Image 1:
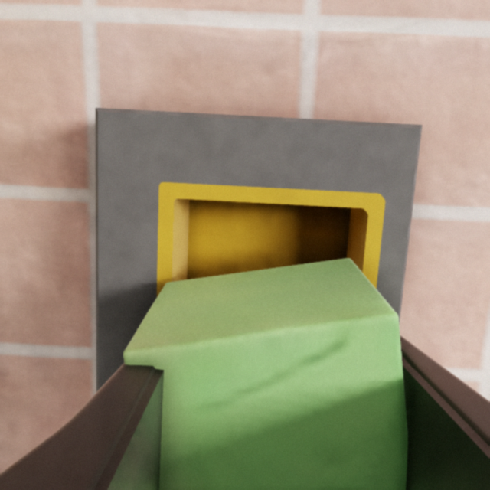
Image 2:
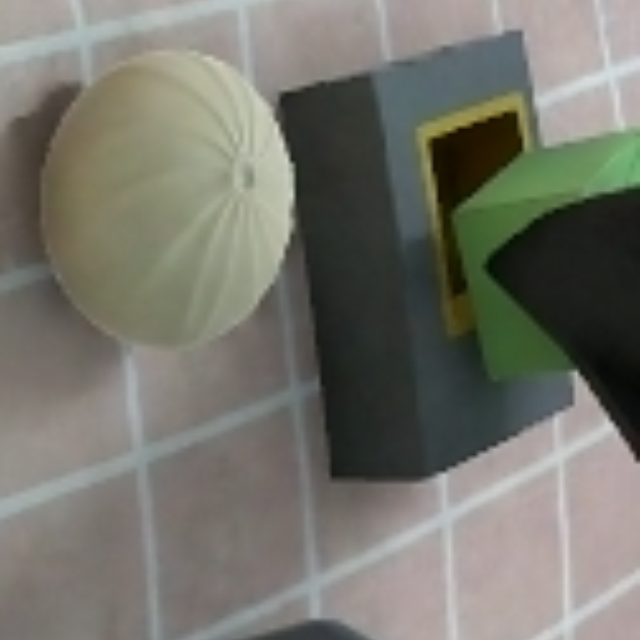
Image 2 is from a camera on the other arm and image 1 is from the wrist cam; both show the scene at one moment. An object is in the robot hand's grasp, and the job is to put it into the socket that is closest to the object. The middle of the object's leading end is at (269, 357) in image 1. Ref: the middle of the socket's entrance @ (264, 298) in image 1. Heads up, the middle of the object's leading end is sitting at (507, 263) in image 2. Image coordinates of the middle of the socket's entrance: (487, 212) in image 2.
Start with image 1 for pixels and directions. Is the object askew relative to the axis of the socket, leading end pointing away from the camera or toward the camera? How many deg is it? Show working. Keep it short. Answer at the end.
If it were straight, the object would be seen about 23° from end-on
It's seen about 23° from end-on
Its tail end leans 23 - 23 = 0°
So: 0 degrees
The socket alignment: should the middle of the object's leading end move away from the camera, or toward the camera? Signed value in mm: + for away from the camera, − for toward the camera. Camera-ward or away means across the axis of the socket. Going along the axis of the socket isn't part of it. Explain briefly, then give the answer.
Image 1: leading end at (269, 357), socket at (264, 298)
Image 2: leading end at (507, 263), socket at (487, 212)
Let g be the gap along the axis, d the offset away from image 1's camera, and s the offset to the right in image 1
s ≈ 1.0 mm
In image 1 it looks 11.0 mm out along the axis: 0.3 g + 0.95 d - 0.01 s = 11.0
In image 2 it looks 3.5 mm out along the axis: 0.8 g + 0.1 d + 0.59 s = 3.5
Solving: g = 2.3 mm, d = 10.9 mm
So: -10.9
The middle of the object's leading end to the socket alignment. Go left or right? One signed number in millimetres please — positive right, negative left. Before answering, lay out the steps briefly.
Leading end at (269, 357), socket at (264, 298)
Gap along the axis ≈ 2.3 mm
Pushed straight in, it lands at (269, 352)
Its miss has a component of 5.1 px right
Scale that way ≈ 5.29 px/mm
Offset = 5.1 / 5.29 = 1.0 mm
So: -1.0
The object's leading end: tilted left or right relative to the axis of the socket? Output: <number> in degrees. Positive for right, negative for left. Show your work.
Leading end at (269, 357)
30 mm back along its center line: (281, 447)
If it were straight, that would be at (269, 447)
The difference has a component of 12.6 px right
At about 7.47 px/mm, that's 12.6 / 7.47 = 1.7 mm
Its tail end leans asin(1.7 / 30) = 3° that way, so its leading end points left
So: -3
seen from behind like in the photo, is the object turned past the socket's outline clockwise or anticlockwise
anticlockwise
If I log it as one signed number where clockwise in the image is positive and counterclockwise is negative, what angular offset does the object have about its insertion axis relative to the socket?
-11°
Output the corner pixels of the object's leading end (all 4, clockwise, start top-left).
(164, 281), (350, 256), (367, 429), (193, 451)
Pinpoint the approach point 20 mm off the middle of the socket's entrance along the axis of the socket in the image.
(263, 337)
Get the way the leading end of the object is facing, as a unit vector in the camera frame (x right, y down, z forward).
[-0.01, -0.20, 0.98]
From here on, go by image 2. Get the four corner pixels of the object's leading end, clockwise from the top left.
(449, 213), (523, 151), (560, 310), (487, 380)
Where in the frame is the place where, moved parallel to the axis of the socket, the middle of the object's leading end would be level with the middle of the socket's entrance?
(499, 264)
